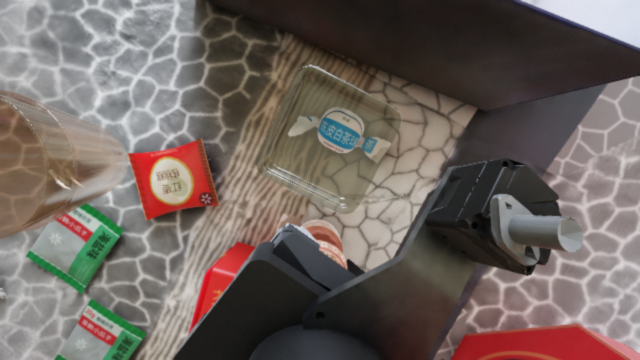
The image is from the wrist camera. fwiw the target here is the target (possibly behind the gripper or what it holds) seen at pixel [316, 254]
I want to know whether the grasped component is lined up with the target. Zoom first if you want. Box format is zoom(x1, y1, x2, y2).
zoom(250, 200, 380, 330)
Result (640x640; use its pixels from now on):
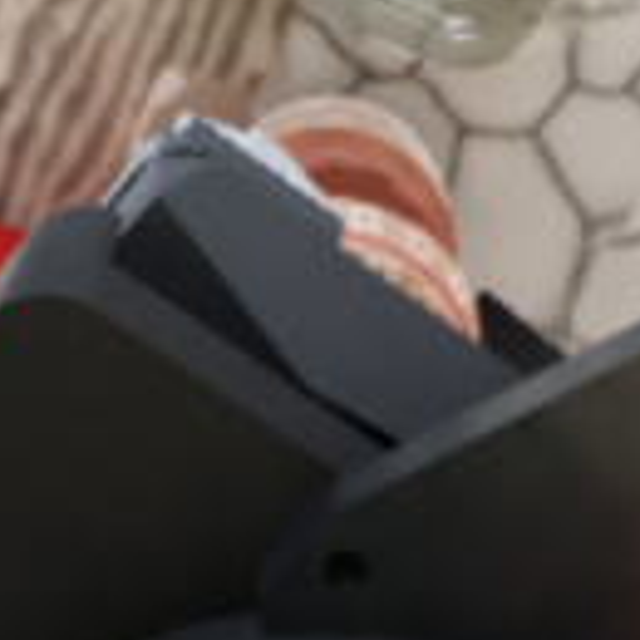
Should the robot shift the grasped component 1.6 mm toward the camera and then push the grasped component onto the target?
No. That move goes the wrong way. Swing the grasped component's tail end 6° right and 15° toward the camera, pivoting on its leading end. Shift the grasped component 1.6 mm away from the camera. Then slide it straight on.
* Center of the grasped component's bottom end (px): [328, 322]
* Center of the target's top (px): [327, 269]
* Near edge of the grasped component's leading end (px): [329, 195]
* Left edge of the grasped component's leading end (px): [181, 305]
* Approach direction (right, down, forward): [0.01, -0.12, 0.99]
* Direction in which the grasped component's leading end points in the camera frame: [0.11, -0.36, 0.93]
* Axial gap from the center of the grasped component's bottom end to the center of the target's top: 22.7 mm
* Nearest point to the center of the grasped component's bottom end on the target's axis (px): [324, 332]
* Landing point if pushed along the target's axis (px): [330, 260]
